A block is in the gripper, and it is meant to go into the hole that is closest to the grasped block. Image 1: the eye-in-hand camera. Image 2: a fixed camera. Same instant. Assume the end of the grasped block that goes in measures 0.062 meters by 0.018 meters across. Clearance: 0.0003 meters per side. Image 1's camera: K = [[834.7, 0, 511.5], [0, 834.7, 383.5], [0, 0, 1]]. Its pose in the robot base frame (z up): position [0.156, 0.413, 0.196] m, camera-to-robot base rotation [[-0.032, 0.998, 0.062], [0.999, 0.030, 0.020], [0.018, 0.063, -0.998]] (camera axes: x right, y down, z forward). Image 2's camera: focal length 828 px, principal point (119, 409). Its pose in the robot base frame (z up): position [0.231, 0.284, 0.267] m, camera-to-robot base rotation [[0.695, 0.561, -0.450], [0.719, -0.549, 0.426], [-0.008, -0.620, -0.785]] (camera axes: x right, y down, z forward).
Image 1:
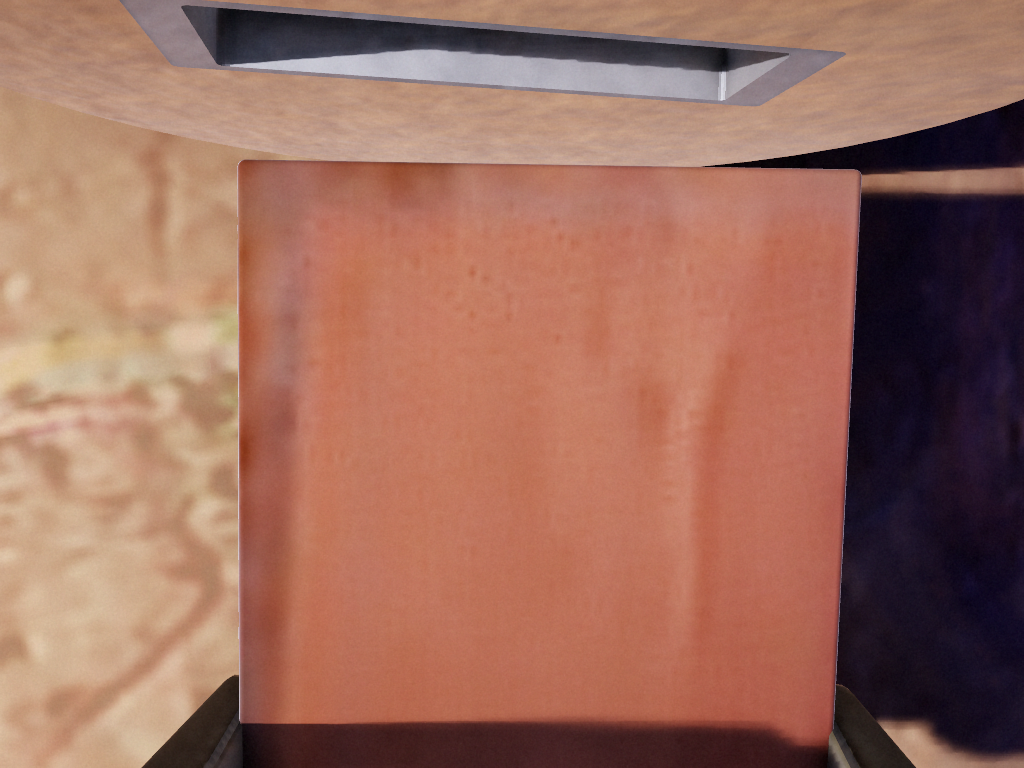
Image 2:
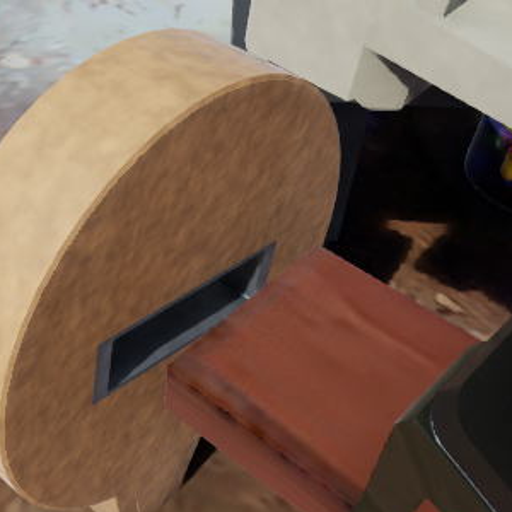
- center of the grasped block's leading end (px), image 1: (545, 178)
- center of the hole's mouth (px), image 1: (492, 59)
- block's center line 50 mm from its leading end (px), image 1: (535, 625)
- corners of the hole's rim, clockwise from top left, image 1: (179, 4), (794, 53), (724, 100), (217, 65)
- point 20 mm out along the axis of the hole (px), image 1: (488, 239)
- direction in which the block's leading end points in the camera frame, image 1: [0.02, -1.00, -0.07]
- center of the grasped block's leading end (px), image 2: (242, 323)
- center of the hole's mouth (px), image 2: (189, 318)
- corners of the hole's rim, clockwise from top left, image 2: (112, 340), (265, 250), (252, 300), (107, 392)
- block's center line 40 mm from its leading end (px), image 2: (363, 405)
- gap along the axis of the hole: 13.6 mm
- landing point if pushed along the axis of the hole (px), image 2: (205, 298)
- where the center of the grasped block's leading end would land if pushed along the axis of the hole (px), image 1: (549, 51)
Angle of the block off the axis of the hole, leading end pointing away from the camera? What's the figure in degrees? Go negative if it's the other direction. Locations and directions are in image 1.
-1
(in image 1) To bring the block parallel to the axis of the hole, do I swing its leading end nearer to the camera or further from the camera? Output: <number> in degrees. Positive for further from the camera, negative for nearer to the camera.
1
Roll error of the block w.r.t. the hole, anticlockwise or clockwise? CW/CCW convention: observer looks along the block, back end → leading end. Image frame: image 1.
anticlockwise
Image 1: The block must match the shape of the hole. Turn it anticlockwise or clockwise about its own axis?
clockwise
